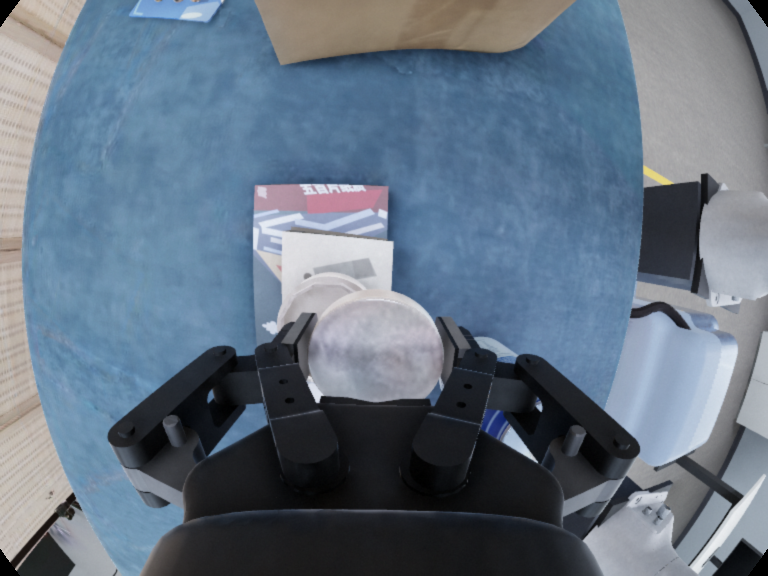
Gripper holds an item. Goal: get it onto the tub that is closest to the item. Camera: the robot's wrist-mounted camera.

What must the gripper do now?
Swing the item's tail end 4.8° to the right and 8.1° nearer to the camera, pivoting on its leading end. Move the item 23.2 mm to the left and 1.9 mm nearer to the camera. Then slide it straight on.
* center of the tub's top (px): (326, 334)
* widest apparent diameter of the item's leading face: 128 px
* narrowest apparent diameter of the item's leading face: 113 px
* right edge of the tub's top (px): (378, 334)
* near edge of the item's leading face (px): (376, 288)
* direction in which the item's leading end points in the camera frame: [-0.01, -0.28, 0.96]
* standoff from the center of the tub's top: 18.5 mm
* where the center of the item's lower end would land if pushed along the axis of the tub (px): (372, 338)
